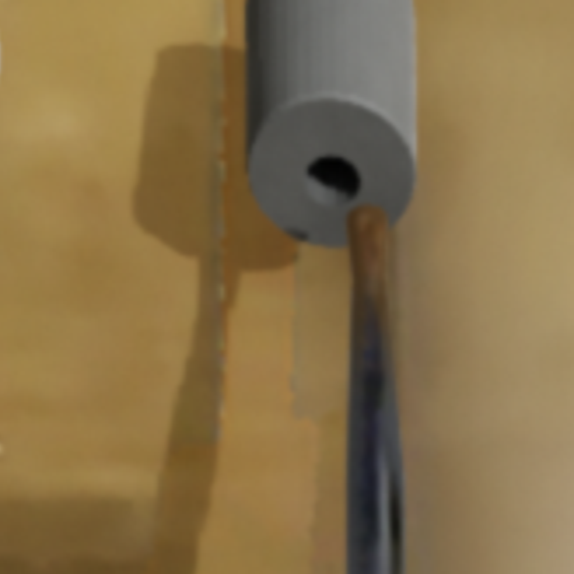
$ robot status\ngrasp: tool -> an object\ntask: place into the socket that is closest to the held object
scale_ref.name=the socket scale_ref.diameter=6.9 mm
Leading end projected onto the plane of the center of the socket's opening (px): (365,164)

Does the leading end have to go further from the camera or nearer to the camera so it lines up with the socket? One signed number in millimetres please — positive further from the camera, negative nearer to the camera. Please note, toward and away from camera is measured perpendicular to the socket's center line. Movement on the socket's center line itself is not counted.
2.5
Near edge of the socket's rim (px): (331,155)
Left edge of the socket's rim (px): (303,181)
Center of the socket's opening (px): (332,182)
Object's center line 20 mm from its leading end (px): (369,389)
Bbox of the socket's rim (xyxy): [303, 156, 360, 205]
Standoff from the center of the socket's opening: 7.1 mm
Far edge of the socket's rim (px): (333,206)
